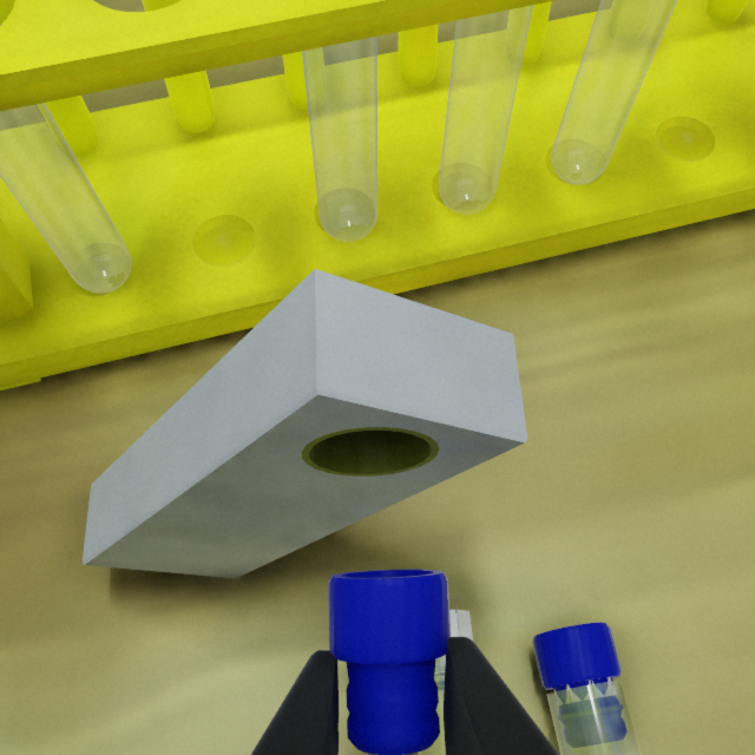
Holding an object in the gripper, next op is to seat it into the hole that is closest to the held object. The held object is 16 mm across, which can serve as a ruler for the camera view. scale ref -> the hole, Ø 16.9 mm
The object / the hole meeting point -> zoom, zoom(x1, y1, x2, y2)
zoom(140, 285, 610, 755)
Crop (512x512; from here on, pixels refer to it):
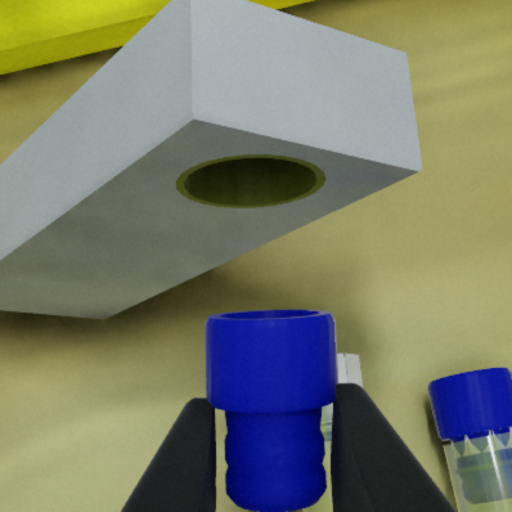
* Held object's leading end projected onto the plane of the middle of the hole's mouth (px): [263, 191]

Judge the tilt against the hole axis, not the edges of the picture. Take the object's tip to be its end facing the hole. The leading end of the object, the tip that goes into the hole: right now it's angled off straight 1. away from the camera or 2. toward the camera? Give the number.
2

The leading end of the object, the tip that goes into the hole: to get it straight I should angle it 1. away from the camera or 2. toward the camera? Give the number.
1
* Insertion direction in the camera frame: [-0.05, -0.90, 0.44]
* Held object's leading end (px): [269, 314]

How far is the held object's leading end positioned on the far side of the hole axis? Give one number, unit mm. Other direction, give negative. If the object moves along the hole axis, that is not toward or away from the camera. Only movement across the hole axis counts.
3.1

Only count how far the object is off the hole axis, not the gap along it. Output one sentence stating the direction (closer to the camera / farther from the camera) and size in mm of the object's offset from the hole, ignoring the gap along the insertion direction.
The object is 3.1 mm farther from the camera.
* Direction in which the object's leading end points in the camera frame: [-0.04, -0.99, 0.17]
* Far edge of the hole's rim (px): [252, 205]

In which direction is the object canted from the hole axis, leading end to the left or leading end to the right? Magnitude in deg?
Right, 1 degree

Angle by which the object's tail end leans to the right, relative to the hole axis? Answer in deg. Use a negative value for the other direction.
-1

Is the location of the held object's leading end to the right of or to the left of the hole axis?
Right

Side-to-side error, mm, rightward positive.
1.5 mm
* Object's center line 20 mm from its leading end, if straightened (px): [278, 493]
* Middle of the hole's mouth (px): [250, 183]
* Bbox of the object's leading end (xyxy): [204, 309, 335, 320]
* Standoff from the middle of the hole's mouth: 16.0 mm
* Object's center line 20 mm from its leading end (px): [275, 487]
